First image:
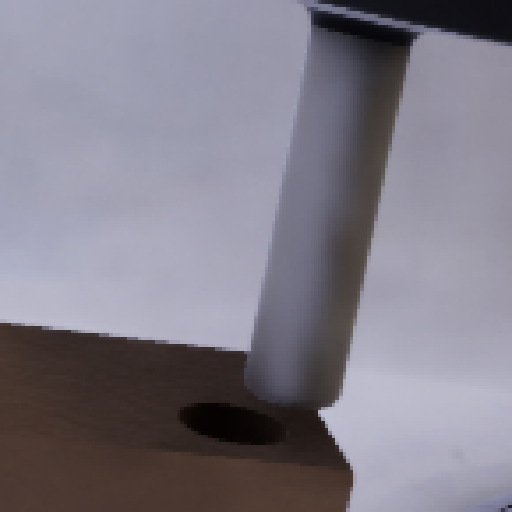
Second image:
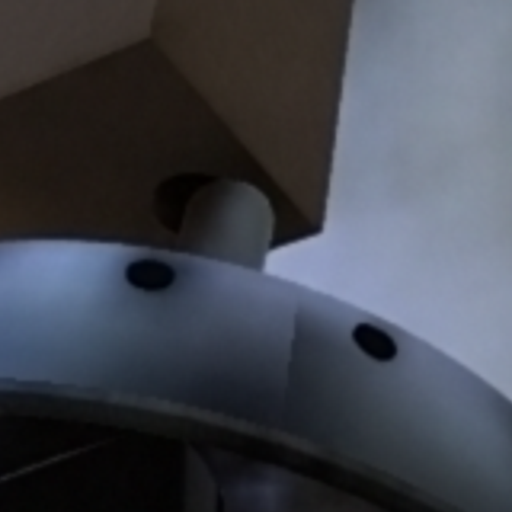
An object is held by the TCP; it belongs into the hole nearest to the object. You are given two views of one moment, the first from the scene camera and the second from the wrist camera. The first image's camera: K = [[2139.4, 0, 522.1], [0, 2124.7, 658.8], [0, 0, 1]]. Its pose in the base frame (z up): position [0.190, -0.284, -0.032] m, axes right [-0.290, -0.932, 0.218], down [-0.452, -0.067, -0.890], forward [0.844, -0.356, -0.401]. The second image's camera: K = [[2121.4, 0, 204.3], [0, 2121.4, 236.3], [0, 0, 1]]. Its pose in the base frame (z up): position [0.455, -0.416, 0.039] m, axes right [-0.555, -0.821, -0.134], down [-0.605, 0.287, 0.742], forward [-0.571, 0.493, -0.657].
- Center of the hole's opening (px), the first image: [233, 423]
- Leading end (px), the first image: [289, 402]
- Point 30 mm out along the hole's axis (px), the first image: [300, 45]
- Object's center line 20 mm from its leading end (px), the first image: [337, 153]
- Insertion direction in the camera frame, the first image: [-0.22, 0.89, 0.40]
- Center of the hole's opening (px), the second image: [199, 207]
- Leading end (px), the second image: [232, 206]
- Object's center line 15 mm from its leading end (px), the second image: [204, 325]
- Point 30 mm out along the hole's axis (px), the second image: [148, 481]
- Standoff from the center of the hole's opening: 2.1 mm
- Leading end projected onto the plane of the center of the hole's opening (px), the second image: [235, 188]
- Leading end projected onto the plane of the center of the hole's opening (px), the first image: [284, 426]
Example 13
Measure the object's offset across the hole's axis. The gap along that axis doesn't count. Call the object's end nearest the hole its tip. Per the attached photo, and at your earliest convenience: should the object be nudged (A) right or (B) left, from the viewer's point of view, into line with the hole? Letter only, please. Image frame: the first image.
B
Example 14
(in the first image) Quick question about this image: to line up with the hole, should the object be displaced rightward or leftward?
It should be displaced leftward.
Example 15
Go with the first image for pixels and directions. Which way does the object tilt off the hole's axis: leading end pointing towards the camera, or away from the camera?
Towards
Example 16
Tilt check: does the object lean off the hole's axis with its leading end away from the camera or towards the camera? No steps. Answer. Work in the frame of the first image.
Towards
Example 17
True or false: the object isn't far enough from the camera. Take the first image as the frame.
False
